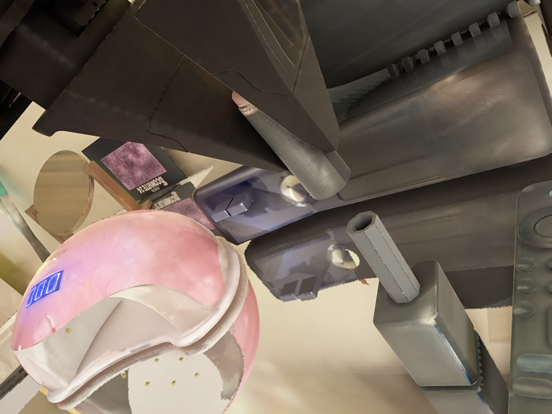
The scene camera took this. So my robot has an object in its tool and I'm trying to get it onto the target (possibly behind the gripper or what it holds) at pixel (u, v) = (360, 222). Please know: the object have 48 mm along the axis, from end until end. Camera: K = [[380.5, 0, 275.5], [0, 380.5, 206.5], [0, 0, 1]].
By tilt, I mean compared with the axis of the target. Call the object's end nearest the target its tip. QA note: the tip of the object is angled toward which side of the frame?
Right
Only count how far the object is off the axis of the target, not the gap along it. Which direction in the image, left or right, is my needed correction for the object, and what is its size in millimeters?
Right, 2 mm
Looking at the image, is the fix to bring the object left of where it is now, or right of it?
The fix is to bring it right.
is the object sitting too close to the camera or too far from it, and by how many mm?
too far from the camera, 5 mm
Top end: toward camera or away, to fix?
away
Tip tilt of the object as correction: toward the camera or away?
As correction, the tip should be tilted 6° toward the camera.
